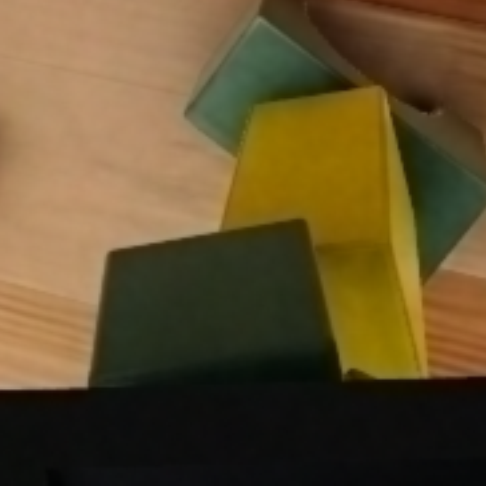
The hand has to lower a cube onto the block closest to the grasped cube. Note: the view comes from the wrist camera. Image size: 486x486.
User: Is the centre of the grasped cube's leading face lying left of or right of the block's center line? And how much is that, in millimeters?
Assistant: 13.8 mm left
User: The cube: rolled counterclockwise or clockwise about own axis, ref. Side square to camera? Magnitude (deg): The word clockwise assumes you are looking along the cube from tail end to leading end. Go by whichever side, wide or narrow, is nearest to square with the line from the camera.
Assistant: 6.9° counterclockwise
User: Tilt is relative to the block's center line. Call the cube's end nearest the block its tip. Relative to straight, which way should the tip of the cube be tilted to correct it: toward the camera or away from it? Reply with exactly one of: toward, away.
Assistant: toward
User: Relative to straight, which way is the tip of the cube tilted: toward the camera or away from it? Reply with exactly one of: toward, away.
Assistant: away
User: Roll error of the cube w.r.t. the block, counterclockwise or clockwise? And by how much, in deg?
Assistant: 2.6° clockwise
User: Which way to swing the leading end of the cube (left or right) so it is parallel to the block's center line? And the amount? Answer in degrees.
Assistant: 9.9° right
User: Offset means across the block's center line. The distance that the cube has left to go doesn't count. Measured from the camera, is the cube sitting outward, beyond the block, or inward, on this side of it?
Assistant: Inward
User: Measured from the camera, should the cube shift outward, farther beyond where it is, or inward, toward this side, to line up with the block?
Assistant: Outward
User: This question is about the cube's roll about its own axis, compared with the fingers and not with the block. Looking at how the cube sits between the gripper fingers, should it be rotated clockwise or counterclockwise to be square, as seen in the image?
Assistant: Clockwise
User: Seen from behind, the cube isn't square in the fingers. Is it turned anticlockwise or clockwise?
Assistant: anticlockwise
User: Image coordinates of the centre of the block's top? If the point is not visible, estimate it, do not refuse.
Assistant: (318, 341)
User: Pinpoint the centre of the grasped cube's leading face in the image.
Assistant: (224, 329)
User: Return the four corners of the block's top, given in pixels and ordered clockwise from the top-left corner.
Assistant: (207, 261), (389, 240), (433, 424), (249, 439)
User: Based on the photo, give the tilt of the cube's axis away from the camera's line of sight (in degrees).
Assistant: 32.0
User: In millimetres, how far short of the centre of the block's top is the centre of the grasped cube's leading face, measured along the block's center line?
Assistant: 14.4 mm
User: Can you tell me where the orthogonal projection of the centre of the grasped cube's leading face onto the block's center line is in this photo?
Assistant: (313, 407)
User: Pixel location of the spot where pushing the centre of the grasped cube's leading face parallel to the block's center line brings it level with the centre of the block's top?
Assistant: (236, 271)
